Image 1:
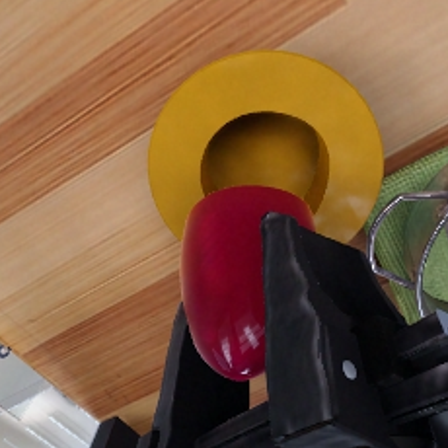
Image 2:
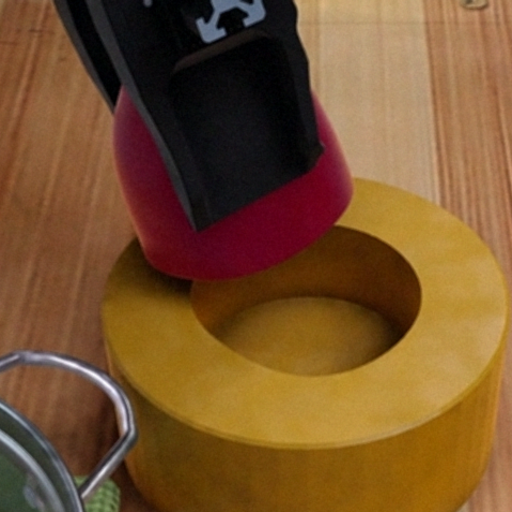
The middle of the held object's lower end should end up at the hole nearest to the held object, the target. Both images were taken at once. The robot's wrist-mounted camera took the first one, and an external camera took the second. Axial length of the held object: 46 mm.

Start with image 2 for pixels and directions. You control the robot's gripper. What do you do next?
Tilt the held object's rear end 18 deg right and 11 deg closer to the camera, pivoting on its leading end. Shift the held object 10.3 mm right and 13.0 mm closer to the camera. Then push it straight in.
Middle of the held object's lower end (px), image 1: (251, 232)
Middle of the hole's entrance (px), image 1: (266, 178)
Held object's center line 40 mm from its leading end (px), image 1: (254, 360)
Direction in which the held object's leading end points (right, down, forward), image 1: [-0.05, -0.69, 0.72]
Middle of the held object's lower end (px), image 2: (248, 220)
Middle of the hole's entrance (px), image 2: (305, 294)
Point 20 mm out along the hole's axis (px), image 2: (304, 209)
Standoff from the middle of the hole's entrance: 7.5 mm
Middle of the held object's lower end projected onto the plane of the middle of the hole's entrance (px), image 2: (250, 251)
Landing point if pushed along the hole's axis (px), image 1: (251, 222)
